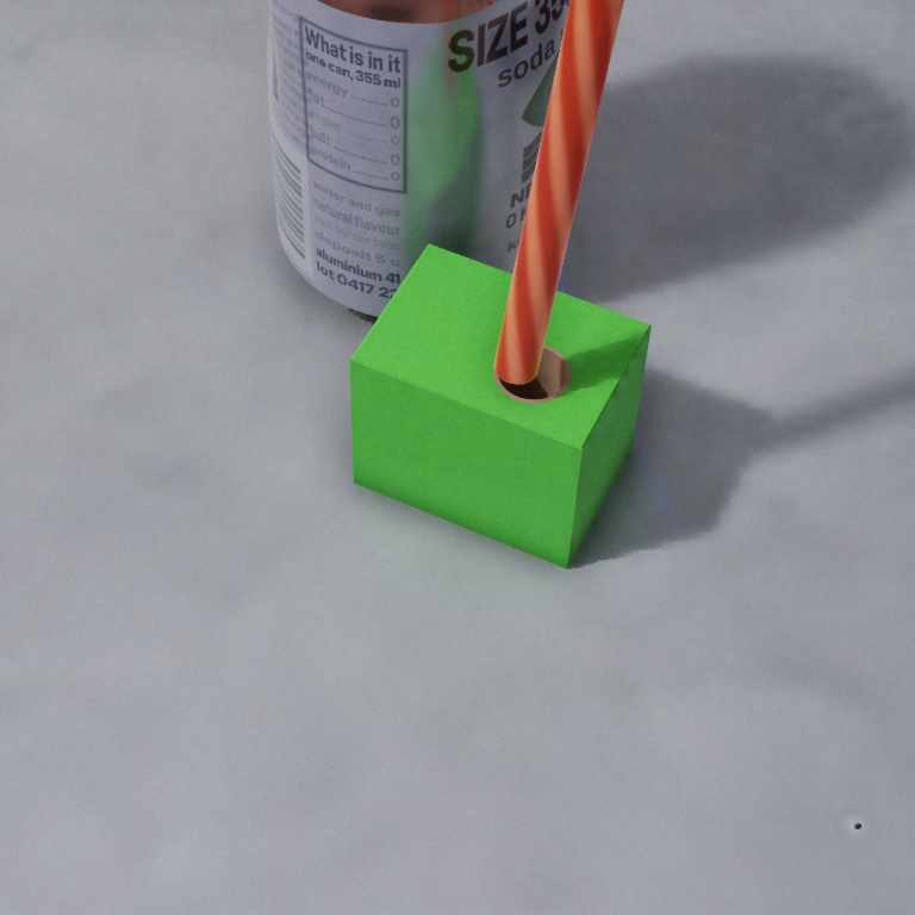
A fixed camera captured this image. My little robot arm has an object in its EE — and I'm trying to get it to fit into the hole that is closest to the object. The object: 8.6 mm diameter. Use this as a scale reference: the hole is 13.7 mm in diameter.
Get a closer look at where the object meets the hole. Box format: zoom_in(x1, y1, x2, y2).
zoom_in(380, 240, 610, 470)
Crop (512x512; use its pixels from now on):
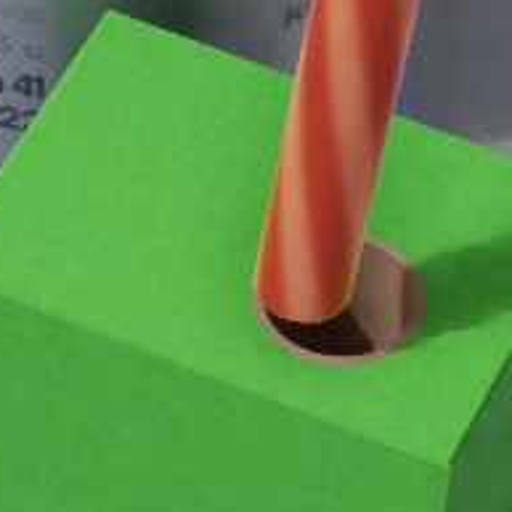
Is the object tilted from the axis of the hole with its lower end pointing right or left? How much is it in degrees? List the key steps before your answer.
Lower end at [301, 290]
20 mm back along its center line: [339, 117]
If it were straight, that would be at [312, 137]
The difference has a component of 24.9 px right
At about 11.95 px/mm, that's 24.9 / 11.95 = 2.1 mm
Its tail end leans asin(2.1 / 20) = 6° that way, so its lower end points left
Answer: left, 6°
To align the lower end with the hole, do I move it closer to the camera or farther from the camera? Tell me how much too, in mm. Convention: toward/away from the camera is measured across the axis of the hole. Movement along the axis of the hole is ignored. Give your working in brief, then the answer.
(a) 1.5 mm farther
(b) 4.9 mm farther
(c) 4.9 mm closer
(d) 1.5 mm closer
Lower end at [301, 290], hole at [339, 296]
Gap along the axis ≈ 6.2 mm
Pushed straight in, it lands at [297, 335]
Its miss has a component of 42.5 px closer to the camera
Scale that way ≈ 8.68 px/mm
Offset = 42.5 / 8.68 = 4.9 mm
Answer: b
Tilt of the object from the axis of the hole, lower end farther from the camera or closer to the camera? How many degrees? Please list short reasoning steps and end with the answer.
If it were straight, the object would be seen about 40° from end-on
It's seen about 48° from end-on
Its tail end leans 48 - 40 = 8° farther from the camera, so its lower end points closer to the camera
Answer: closer, 8°
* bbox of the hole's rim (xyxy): [262, 238, 415, 356]
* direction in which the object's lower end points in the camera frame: [-0.14, 0.69, 0.71]
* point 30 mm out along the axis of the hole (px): [359, 66]
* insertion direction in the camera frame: [-0.03, 0.60, 0.80]
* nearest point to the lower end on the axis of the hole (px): [343, 251]
